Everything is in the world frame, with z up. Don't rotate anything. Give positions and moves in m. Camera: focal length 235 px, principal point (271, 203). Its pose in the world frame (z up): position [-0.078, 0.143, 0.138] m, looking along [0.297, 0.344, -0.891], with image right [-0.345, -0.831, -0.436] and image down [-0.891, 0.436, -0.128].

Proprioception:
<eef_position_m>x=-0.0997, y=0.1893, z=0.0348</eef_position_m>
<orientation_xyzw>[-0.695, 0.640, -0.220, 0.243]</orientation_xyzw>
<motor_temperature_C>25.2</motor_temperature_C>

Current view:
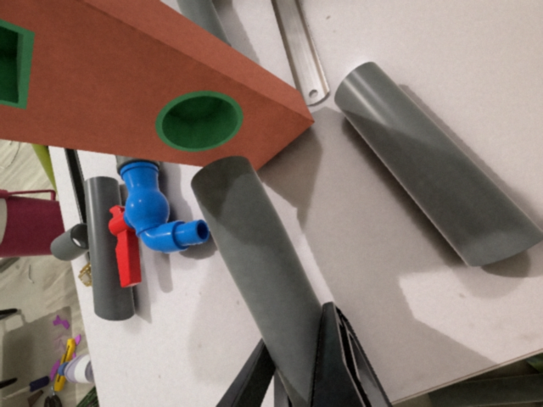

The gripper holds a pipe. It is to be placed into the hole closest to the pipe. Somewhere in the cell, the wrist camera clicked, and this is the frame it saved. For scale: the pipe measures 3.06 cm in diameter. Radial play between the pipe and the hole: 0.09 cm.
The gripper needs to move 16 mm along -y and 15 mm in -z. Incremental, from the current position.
x=0.0000, y=-0.0160, z=-0.0150
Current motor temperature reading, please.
25.2 C
